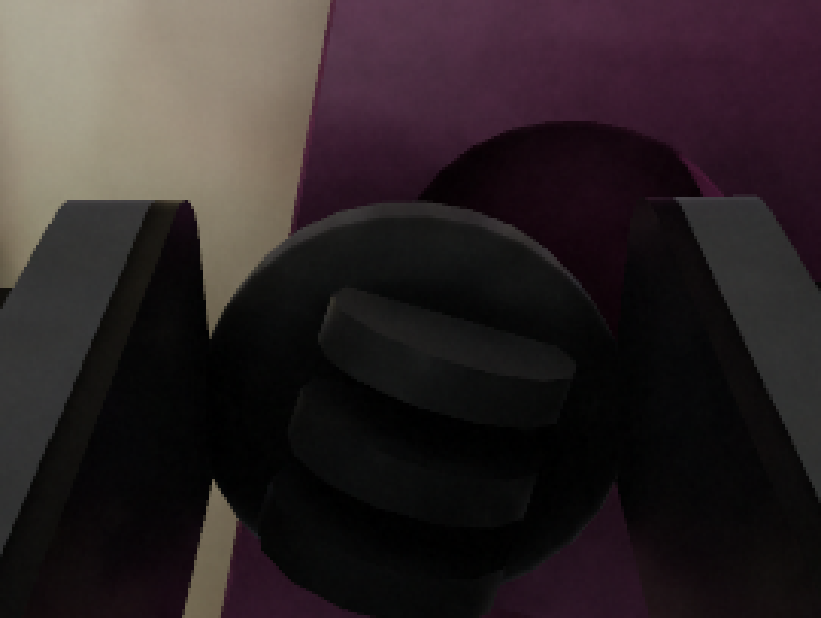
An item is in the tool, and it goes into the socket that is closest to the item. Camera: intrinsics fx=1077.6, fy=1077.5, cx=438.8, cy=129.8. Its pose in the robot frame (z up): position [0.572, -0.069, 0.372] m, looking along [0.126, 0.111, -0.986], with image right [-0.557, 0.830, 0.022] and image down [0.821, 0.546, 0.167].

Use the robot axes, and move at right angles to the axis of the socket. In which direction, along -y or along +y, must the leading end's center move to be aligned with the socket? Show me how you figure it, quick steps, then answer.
Move right ≈ 13.7 mm, along [-0.72, 0.69, 0.00]
Move to the far side ≈ 0.0 mm, along [0.69, 0.72, 0.00]
y: 13.7 × 0.69 + 0.0 × 0.72 = 9.5 mm
So: +y
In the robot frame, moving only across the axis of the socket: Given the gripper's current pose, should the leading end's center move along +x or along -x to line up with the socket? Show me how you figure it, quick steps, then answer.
Move right ≈ 13.7 mm, along [-0.72, 0.69, 0.00]
Move to the far side ≈ 0.0 mm, along [0.69, 0.72, 0.00]
x: 13.7 × -0.72 + 0.0 × 0.69 = -9.9 mm
So: -x
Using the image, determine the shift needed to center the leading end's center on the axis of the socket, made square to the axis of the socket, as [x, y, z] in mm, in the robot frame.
[-9.9, 9.4, 0.0]
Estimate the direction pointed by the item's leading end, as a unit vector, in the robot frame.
[0.08, 0.04, -1.00]
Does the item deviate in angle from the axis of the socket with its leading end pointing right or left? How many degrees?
Left, 2°
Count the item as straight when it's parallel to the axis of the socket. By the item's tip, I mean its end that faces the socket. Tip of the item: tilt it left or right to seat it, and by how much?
Right by 2°
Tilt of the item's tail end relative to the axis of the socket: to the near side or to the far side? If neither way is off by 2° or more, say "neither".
Near side
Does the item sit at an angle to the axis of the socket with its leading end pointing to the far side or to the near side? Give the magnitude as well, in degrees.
Far side, 5°
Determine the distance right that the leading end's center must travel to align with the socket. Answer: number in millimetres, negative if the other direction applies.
13.7
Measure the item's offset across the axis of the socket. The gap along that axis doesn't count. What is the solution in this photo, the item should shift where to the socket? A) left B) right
B
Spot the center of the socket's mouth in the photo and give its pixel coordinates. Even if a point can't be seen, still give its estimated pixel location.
x=572, y=280
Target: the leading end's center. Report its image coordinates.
x=413, y=374
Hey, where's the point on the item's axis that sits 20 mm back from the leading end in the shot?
x=417, y=486
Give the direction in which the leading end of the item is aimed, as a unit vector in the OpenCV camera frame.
[-0.03, -0.08, 1.00]
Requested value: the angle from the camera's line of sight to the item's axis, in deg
17°
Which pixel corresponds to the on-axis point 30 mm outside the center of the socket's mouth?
x=648, y=441
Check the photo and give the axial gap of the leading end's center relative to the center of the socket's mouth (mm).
12.6 mm
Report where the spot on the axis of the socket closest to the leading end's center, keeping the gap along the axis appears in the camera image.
x=597, y=333
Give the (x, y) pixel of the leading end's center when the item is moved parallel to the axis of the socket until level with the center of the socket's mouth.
x=414, y=315
